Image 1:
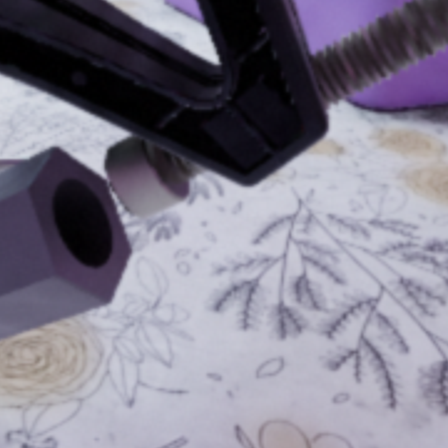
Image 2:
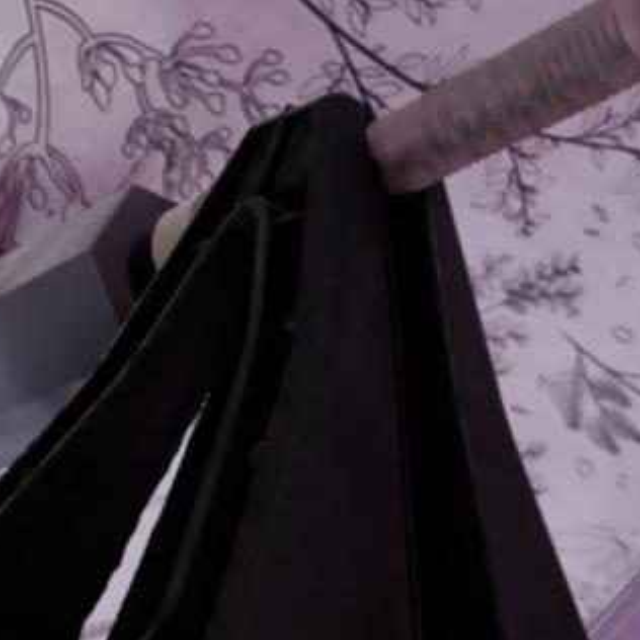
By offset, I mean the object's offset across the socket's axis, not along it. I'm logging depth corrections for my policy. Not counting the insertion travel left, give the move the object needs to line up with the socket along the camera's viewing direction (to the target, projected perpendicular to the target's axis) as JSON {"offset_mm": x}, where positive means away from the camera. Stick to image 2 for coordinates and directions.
{"offset_mm": 4.4}
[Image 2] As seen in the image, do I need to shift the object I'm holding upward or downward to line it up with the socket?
downward
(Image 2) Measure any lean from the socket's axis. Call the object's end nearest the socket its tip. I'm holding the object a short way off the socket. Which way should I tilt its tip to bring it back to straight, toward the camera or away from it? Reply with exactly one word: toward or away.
toward
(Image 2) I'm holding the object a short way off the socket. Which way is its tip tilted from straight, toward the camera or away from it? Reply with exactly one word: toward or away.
away
